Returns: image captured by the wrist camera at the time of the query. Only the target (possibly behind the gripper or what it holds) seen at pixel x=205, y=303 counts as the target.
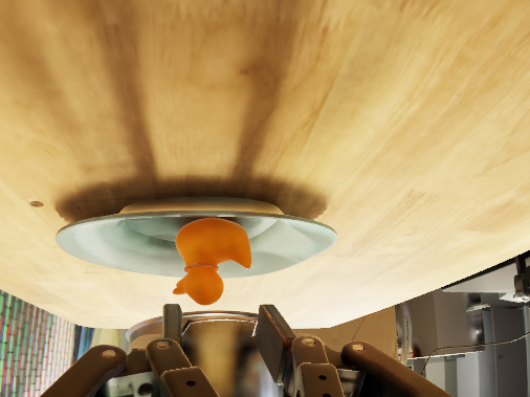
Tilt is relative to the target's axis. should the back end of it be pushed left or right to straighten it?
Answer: left
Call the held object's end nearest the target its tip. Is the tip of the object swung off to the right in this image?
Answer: No.
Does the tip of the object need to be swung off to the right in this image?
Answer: Yes.
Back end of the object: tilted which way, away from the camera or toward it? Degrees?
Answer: Toward the camera, 9.5°
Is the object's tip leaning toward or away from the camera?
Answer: It's leaning away from the camera.
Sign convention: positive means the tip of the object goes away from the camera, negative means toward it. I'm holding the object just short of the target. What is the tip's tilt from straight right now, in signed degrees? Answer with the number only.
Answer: 9.5
